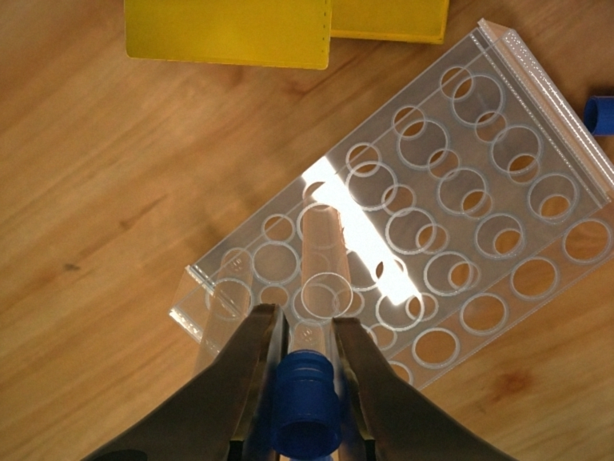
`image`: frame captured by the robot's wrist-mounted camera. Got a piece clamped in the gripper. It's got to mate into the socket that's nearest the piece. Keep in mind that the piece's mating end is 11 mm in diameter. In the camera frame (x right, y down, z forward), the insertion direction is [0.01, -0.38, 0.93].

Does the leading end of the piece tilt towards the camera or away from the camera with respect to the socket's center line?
towards
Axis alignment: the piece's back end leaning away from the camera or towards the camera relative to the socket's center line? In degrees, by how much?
17.4° away
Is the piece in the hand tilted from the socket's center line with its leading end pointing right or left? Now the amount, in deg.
0.1° left
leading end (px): (305, 364)
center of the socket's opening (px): (326, 295)
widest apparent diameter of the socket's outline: 49 px
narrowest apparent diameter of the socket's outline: 43 px
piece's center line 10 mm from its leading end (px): (305, 408)
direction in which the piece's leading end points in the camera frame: [0.00, -0.64, 0.77]
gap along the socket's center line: 28 mm
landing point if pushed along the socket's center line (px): (306, 296)
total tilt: 17.4°
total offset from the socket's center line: 5 mm
